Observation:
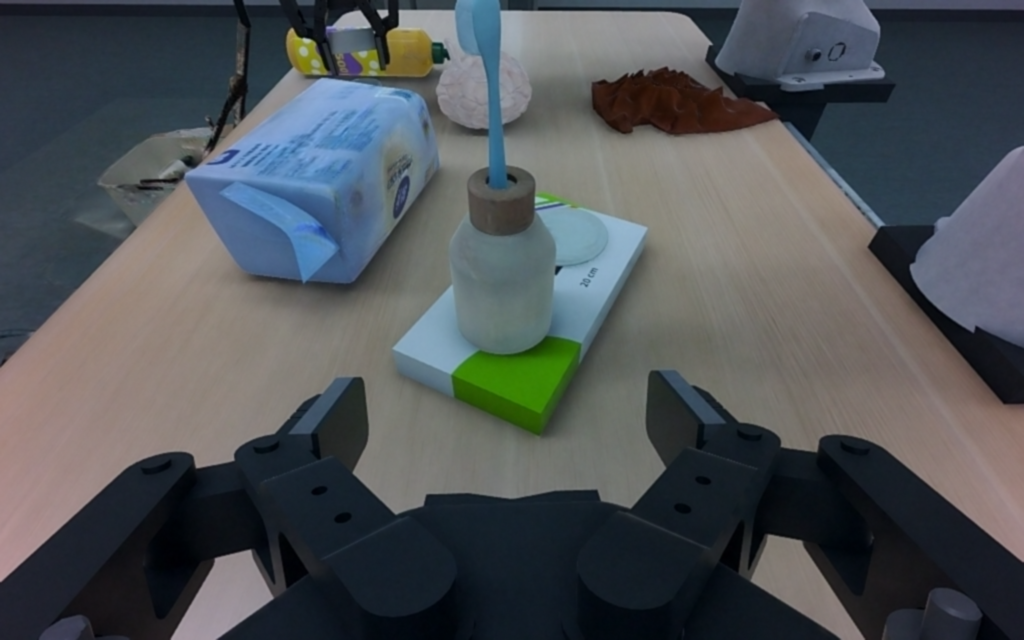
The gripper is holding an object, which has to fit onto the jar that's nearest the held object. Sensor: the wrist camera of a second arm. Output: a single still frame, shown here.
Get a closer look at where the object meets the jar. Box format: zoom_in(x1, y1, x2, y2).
zoom_in(320, 0, 420, 100)
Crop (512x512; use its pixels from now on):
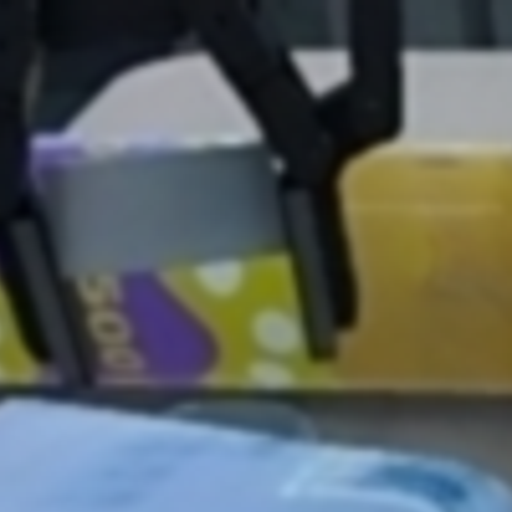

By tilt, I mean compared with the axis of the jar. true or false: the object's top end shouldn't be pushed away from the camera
true

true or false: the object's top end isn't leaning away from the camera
false

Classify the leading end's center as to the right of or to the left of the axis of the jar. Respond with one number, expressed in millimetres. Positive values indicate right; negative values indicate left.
-2

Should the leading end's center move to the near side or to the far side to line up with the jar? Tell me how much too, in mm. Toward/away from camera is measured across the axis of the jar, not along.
Can't tell exactly from this view: somewhere between 7 mm to the near side and 8 mm to the far side. A closer look or another angle would help.
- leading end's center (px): (179, 265)
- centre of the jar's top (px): (221, 431)
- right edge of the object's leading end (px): (293, 251)
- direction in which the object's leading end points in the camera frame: [0.09, 0.85, 0.52]
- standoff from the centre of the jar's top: 36 mm
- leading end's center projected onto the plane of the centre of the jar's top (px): (213, 424)
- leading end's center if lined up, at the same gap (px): (188, 271)
